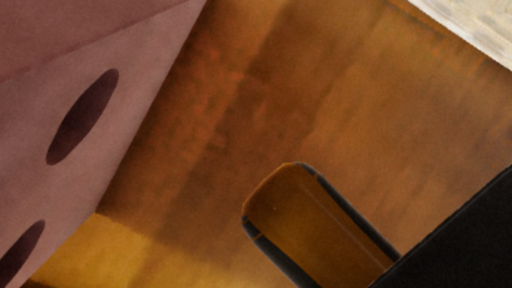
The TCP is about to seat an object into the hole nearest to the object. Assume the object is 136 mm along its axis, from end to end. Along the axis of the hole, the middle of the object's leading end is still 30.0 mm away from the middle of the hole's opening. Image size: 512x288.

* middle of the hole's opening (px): (84, 116)
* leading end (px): (261, 181)
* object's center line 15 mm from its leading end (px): (322, 242)
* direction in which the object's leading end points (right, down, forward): [-0.69, -0.72, -0.07]
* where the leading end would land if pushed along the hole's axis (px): (103, 92)

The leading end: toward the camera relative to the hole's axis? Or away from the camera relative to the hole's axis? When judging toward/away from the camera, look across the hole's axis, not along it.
away

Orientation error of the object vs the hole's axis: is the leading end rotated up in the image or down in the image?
up

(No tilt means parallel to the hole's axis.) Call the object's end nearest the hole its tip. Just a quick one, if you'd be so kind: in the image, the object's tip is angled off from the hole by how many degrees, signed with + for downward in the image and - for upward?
-15°
